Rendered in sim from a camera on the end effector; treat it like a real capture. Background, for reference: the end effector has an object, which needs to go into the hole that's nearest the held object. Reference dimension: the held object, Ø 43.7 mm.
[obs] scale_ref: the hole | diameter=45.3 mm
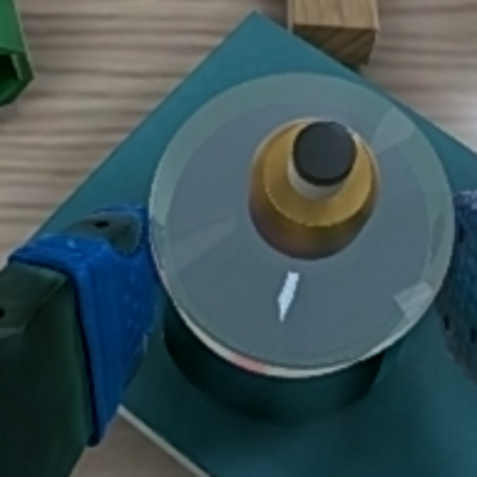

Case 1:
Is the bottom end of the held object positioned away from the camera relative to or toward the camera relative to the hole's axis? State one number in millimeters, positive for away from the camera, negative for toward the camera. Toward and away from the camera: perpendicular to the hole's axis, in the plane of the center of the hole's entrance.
5
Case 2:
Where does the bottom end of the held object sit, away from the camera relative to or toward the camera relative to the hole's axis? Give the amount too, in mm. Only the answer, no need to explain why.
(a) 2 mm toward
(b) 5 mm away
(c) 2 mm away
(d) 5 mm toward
b
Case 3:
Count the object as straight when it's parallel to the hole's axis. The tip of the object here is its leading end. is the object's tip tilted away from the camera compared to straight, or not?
yes
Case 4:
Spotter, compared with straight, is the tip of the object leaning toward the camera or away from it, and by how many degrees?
Away from the camera, 10°
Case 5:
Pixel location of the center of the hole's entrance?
(284, 294)
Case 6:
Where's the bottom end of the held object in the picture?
(293, 245)
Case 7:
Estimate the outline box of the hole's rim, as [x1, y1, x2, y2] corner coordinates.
[156, 180, 410, 421]
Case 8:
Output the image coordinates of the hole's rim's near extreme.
(252, 418)
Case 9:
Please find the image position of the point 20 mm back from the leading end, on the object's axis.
(303, 215)
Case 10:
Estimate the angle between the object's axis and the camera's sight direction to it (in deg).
13
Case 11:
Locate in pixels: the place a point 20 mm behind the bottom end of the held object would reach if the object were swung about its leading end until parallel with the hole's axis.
(306, 193)
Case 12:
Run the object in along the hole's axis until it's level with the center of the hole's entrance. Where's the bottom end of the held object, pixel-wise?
(288, 265)
